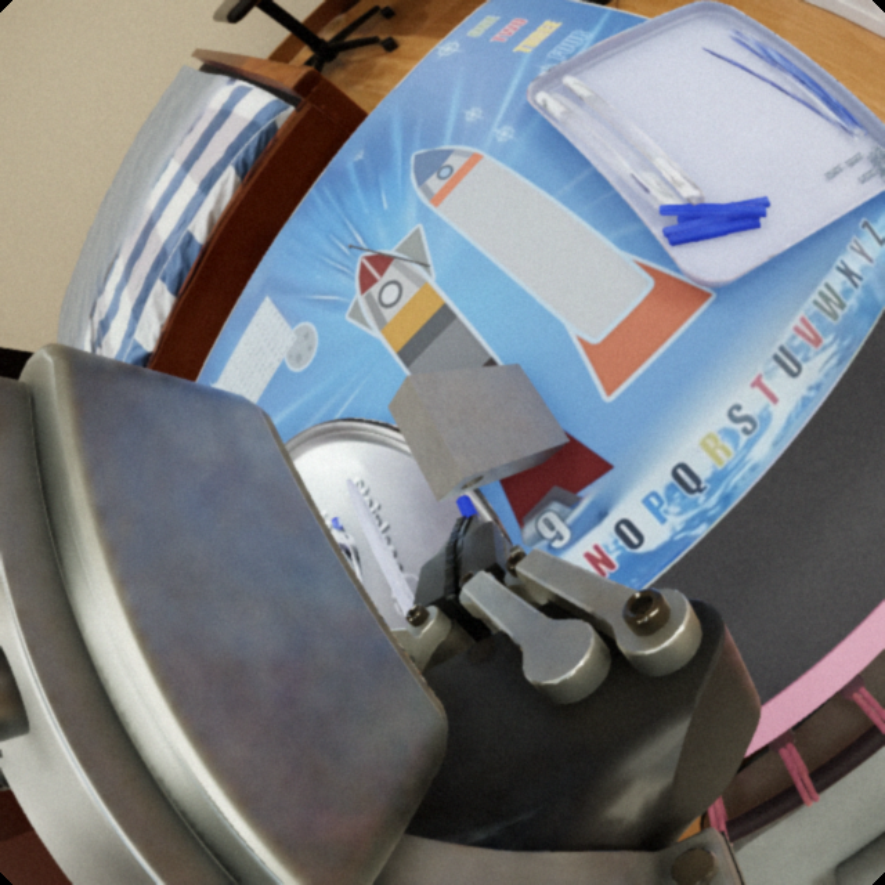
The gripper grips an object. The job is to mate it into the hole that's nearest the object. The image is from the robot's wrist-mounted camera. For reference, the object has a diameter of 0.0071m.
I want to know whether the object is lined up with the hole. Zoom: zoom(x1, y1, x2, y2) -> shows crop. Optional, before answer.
zoom(370, 440, 510, 580)
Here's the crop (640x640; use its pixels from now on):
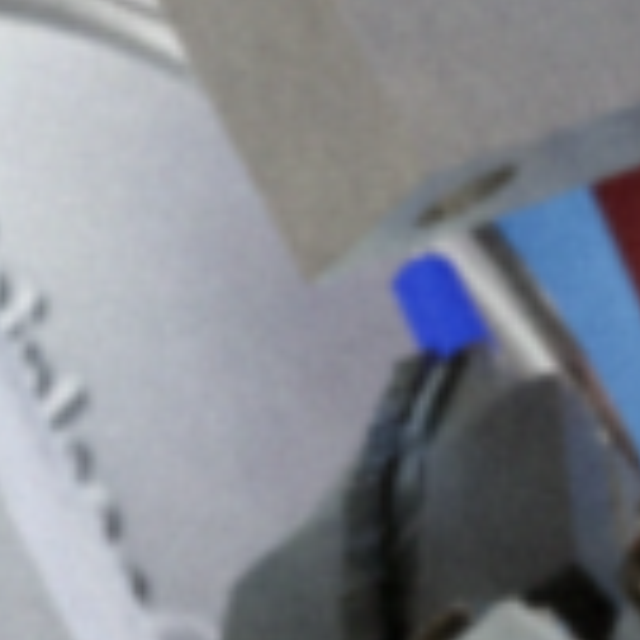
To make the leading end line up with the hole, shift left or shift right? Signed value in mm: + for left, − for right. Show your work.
Leading end at (417, 265), hole at (466, 197)
Gap along the axis ≈ 3.7 mm
Pushed straight in, it lands at (397, 229)
Its miss has a component of 76.3 px left
Scale that way ≈ 11.36 px/mm
Offset = 76.3 / 11.36 = 6.7 mm
So: -6.7
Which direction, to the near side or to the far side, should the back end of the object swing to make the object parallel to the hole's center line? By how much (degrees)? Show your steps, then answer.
If it were straight, the object would be seen about 79° from end-on
It's seen about 66° from end-on
Its back end leans 79 - 66 = 13° to the near side, so its leading end points to the far side
So: 13° to the far side
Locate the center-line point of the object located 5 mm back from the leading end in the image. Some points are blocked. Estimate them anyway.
(440, 313)
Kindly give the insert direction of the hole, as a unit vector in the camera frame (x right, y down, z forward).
[-0.46, -0.83, 0.31]
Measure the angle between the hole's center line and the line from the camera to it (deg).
78
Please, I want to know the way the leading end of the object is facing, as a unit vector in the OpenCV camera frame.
[-0.38, -0.75, 0.53]
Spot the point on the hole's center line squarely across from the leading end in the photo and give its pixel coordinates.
(486, 232)
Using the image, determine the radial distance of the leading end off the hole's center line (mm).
7.1
